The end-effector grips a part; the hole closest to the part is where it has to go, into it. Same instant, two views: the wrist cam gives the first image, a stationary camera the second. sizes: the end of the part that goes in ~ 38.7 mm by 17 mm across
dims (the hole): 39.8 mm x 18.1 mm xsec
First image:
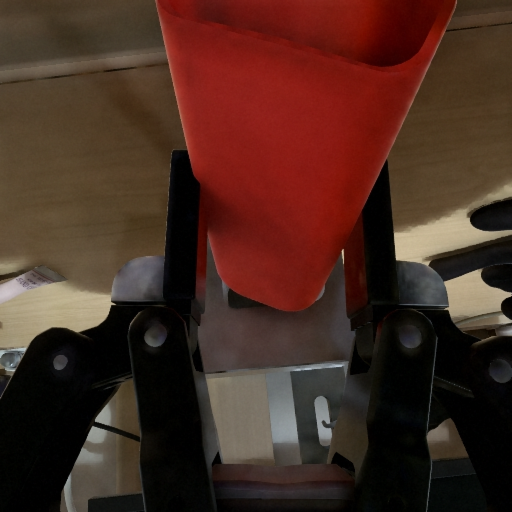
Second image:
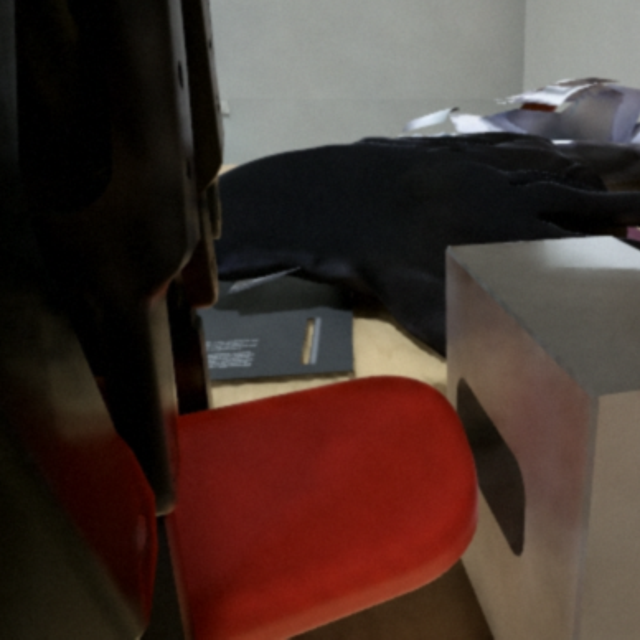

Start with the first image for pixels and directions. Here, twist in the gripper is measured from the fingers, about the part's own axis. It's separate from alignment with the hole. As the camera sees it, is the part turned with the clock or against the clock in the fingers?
with

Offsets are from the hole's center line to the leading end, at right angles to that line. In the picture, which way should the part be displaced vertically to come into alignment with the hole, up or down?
Up

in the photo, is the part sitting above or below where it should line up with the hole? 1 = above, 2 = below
2

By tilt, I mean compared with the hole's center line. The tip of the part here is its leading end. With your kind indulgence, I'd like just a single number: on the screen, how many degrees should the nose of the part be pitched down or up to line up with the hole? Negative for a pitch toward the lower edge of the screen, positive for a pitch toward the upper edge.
+9°

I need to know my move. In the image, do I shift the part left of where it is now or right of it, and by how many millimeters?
Right of it, 2.2 mm

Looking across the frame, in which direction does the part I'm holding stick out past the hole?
To the left.

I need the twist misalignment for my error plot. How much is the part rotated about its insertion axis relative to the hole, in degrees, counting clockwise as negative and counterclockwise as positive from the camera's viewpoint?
-27°

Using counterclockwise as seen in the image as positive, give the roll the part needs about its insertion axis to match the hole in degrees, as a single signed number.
27

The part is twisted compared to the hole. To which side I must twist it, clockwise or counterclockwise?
Counterclockwise
